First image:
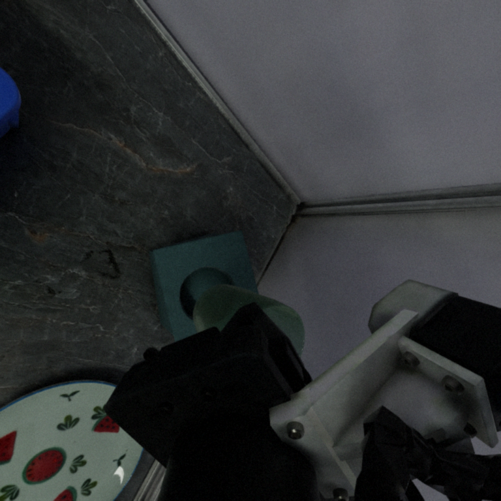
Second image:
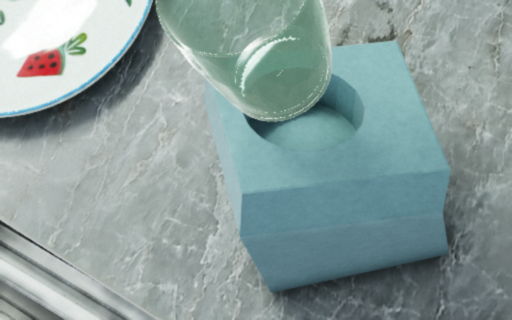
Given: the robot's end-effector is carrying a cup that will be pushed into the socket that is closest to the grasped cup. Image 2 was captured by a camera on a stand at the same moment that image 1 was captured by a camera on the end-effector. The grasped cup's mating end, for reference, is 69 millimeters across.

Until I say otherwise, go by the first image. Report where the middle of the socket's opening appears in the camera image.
(208, 294)

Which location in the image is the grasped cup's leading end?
(218, 309)

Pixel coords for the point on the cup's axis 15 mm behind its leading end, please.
(224, 315)

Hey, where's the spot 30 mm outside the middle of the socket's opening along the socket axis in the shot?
(210, 296)

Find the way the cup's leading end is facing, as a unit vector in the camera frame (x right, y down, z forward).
[-0.53, -0.19, 0.83]

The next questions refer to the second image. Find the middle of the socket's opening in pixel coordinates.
(303, 107)

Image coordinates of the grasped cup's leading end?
(280, 74)

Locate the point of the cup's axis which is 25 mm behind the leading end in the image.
(268, 52)

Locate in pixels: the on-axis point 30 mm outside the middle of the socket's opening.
(306, 68)

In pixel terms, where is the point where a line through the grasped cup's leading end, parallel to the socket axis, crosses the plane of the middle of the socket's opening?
(277, 116)

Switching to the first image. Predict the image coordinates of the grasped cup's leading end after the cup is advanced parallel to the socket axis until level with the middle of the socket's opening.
(215, 306)

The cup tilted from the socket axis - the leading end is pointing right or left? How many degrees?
19° left

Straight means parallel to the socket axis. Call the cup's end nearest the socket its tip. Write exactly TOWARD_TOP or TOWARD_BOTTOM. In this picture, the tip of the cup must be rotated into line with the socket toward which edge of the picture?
TOWARD_BOTTOM

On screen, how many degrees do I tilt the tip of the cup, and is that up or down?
17°, down

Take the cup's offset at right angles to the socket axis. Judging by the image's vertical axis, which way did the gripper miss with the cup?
Down

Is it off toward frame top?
No
